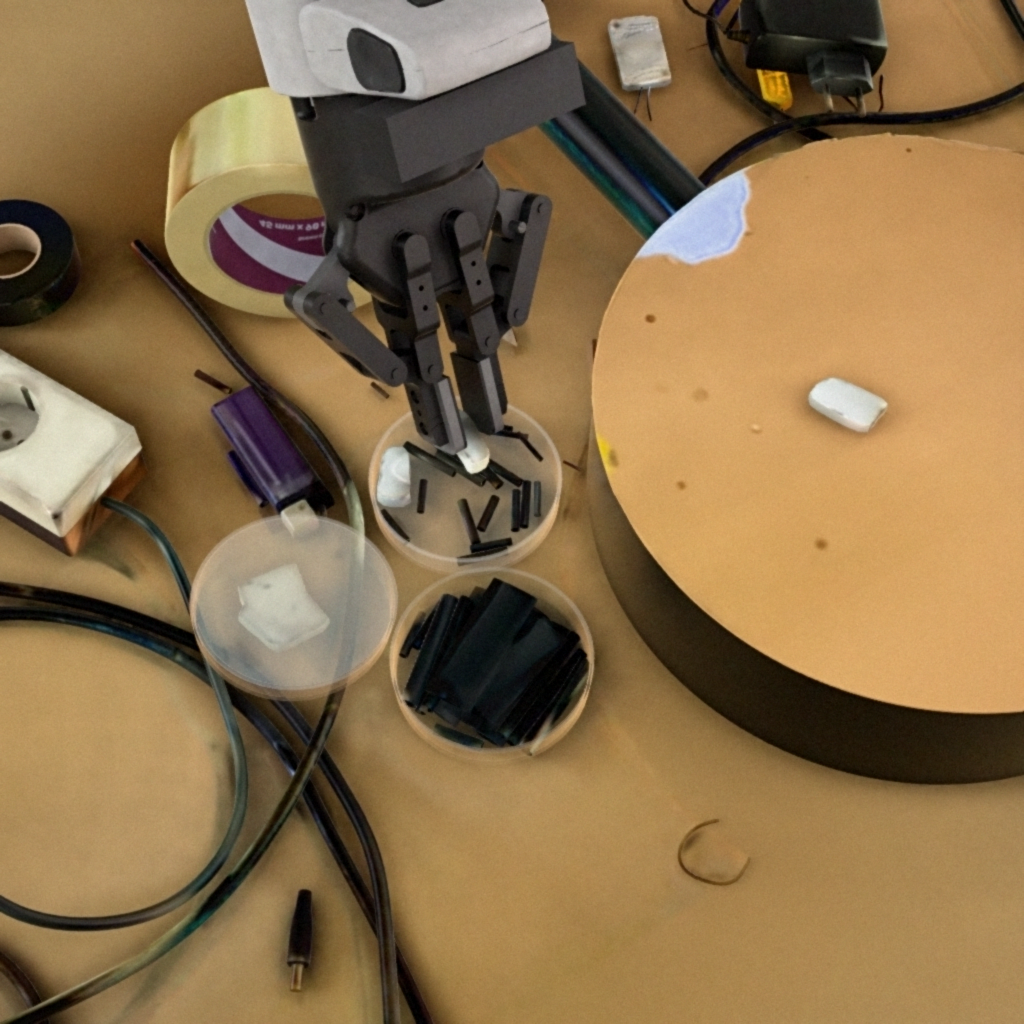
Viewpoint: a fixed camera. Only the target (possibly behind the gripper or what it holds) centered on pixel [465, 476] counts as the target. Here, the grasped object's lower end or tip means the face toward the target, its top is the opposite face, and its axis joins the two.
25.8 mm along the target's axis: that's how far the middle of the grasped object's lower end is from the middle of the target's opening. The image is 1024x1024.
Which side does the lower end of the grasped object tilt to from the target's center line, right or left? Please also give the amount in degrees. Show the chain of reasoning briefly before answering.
Lower end at (464, 446)
10 mm back along its center line: (466, 431)
If it were straight, that would be at (464, 434)
The difference has a component of 2.6 px right
At about 2.2 px/mm, that's 2.6 / 2.2 = 1.2 mm
Its top leans asin(1.2 / 10) = 7° that way, so its lower end points left
=> left, 7°
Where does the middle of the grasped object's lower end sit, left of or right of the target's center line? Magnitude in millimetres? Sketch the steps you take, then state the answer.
Lower end at (464, 446), target at (465, 476)
Gap along the axis ≈ 25.8 mm
Pushed straight in, it lands at (466, 475)
Its miss has a component of 0.7 px right
Scale that way ≈ 2.12 px/mm
Offset = 0.7 / 2.12 = 0.3 mm
=> right, 0.3 mm
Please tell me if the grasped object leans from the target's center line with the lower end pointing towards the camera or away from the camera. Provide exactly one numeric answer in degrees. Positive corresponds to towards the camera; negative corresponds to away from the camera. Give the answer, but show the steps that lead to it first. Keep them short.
If it were straight, the grasped object would be seen about 32° from end-on
It's seen about 42° from end-on
Its top leans 42 - 32 = 10° away from the camera, so its lower end points towards the camera
=> 10
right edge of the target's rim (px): (558, 472)
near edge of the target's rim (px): (468, 558)
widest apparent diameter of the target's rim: 186 px
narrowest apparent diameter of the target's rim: 159 px
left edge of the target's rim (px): (371, 479)
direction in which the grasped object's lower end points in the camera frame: [-0.11, 0.64, 0.76]
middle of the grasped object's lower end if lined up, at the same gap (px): (464, 446)
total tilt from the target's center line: 12°
